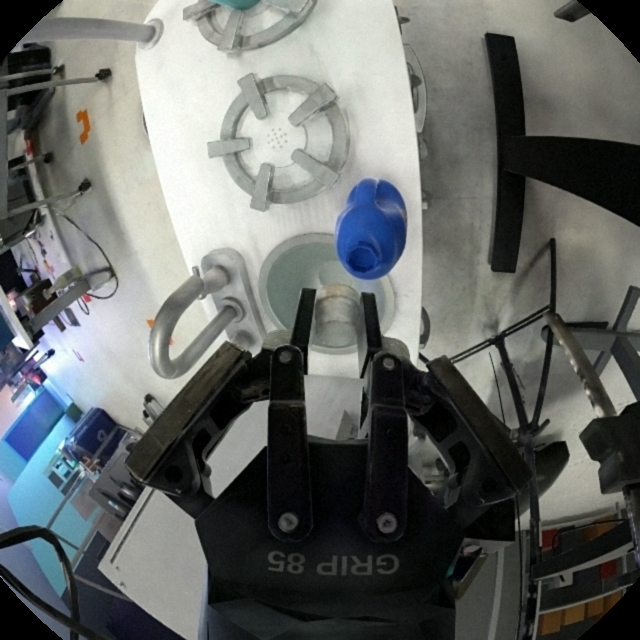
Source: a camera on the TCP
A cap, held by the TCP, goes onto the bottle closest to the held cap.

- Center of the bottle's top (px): [361, 260]
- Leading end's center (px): [336, 301]
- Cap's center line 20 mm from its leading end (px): [336, 328]
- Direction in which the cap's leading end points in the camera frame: [0.07, -0.70, 0.71]
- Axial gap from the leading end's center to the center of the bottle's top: 3.29 cm
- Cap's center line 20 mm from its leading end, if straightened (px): [327, 323]
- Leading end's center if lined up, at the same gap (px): [351, 286]
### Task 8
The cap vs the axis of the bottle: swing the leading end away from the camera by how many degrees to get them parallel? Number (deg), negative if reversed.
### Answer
+5
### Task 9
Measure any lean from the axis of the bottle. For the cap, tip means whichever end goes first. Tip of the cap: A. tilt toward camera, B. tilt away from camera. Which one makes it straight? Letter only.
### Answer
B
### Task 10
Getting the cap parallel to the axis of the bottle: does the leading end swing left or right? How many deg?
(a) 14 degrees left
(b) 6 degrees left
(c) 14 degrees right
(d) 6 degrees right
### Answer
c
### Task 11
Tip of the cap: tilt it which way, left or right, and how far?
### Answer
14° to the right
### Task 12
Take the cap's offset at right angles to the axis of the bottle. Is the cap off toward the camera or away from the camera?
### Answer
away from the camera
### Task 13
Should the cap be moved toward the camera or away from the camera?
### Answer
toward the camera
